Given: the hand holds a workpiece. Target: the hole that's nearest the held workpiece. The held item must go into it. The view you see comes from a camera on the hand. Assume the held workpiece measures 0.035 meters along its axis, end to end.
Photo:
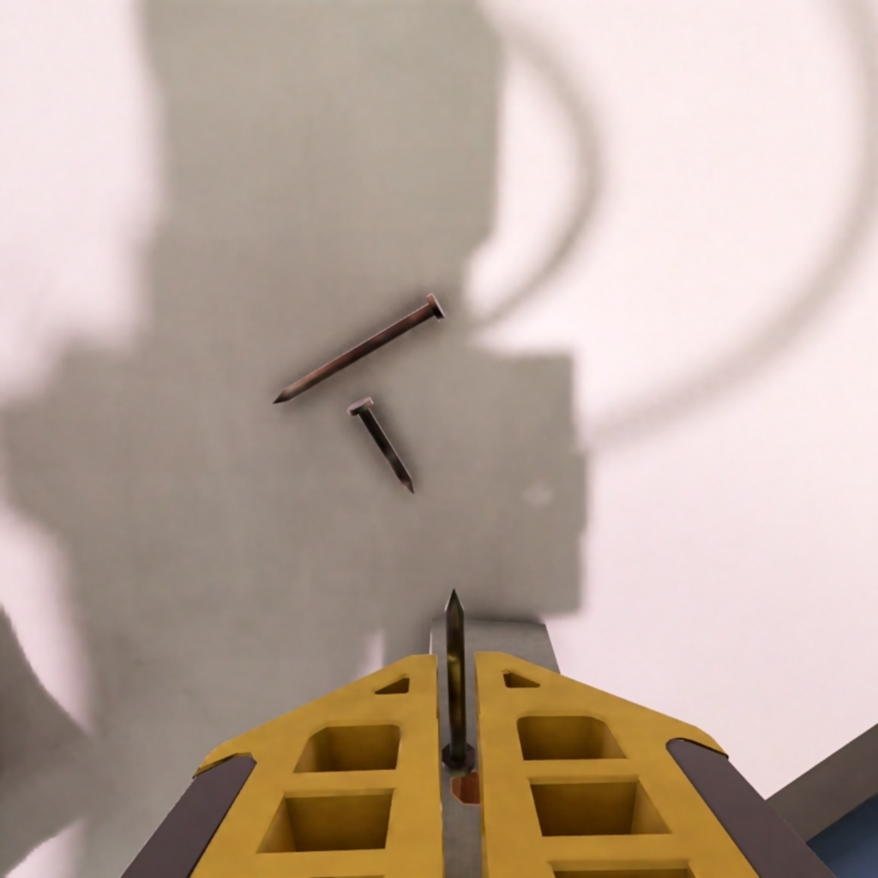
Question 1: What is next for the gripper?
Tilt the workpiece's rear end 4.8° to the right and 5.0° away from the viewer, pivoting on its leading end. Move the workpiece 2.4 mm to the right and 2.0 mm away from the viewer. Then guide it straight in.

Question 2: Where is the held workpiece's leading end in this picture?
(458, 761)

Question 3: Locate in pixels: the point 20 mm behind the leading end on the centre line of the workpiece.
(455, 668)

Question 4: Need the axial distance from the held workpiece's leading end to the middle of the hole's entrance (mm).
7.3

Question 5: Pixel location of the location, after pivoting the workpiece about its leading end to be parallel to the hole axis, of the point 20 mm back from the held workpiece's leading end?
(467, 661)

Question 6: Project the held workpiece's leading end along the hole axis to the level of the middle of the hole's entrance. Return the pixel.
(455, 795)
